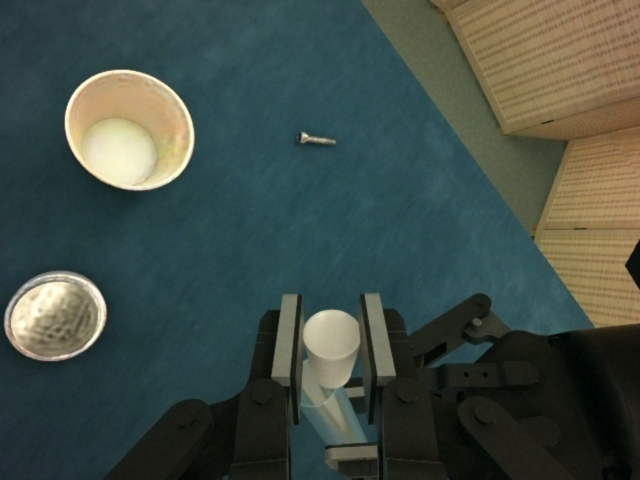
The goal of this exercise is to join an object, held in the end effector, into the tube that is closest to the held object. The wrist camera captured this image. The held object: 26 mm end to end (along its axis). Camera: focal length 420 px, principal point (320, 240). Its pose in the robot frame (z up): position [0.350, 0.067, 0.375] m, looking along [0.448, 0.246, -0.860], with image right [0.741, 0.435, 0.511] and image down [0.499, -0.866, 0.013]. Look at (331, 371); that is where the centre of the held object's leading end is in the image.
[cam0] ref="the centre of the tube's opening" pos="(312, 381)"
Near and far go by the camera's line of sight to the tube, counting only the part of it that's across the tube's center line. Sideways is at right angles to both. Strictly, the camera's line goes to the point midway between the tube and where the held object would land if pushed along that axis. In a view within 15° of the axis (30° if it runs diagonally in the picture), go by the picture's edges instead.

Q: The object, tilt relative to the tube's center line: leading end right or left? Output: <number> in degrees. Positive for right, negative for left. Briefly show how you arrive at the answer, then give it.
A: Leading end at (331, 371)
20 mm back along its center line: (332, 342)
If it were straight, that would be at (321, 348)
The difference has a component of 12.5 px right
At about 2.8 px/mm, that's 12.5 / 2.8 = 4.5 mm
Its tail end leans asin(4.5 / 20) = 13° that way, so its leading end points left
Final answer: -13
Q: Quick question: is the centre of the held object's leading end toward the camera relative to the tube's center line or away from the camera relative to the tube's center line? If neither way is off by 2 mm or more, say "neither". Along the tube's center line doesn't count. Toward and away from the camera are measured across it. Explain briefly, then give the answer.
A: Leading end at (331, 371), tube at (312, 381)
Gap along the axis ≈ 8.5 mm
Pushed straight in, it lands at (335, 379)
Its miss has a component of 10.0 px toward the camera
Scale that way ≈ 2.31 px/mm
Offset = 10.0 / 2.31 = 4.3 mm
Final answer: toward
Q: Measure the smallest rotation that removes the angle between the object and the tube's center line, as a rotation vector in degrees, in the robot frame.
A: [5, -6, 10]
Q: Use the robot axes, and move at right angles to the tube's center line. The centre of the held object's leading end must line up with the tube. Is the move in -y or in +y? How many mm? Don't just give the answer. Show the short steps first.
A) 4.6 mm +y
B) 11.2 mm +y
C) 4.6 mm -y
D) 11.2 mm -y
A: Move right ≈ -8.4 mm, along [0.49, 0.81, 0.32]
Move away from the camera ≈ 4.3 mm, along [-0.34, 0.52, -0.79]
y: -8.4 × 0.81 + 4.3 × 0.52 = -4.6 mm
Final answer: C
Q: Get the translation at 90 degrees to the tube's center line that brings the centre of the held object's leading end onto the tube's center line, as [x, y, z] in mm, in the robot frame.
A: [-5.6, -4.6, -6.1]
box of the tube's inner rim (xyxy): [291, 359, 335, 403]
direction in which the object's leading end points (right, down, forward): [0.01, 0.73, 0.68]
